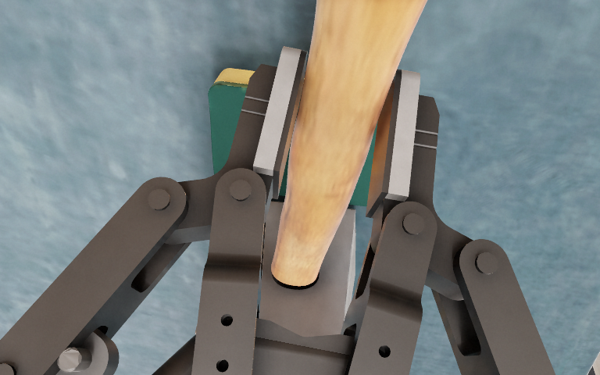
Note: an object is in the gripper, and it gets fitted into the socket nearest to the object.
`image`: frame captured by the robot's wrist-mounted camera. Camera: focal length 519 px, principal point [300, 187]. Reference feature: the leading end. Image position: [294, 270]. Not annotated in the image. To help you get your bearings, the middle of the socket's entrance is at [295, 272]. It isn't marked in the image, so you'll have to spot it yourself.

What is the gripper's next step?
Swing the object's tail end 8 deg left and 5 deg to the far side, pivoting on its leading end. Then guide it straight in.
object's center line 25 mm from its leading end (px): [297, 258]
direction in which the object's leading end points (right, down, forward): [-0.08, 0.41, 0.91]
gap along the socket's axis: 5.0 mm
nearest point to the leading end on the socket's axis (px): [294, 270]
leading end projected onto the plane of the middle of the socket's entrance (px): [295, 272]
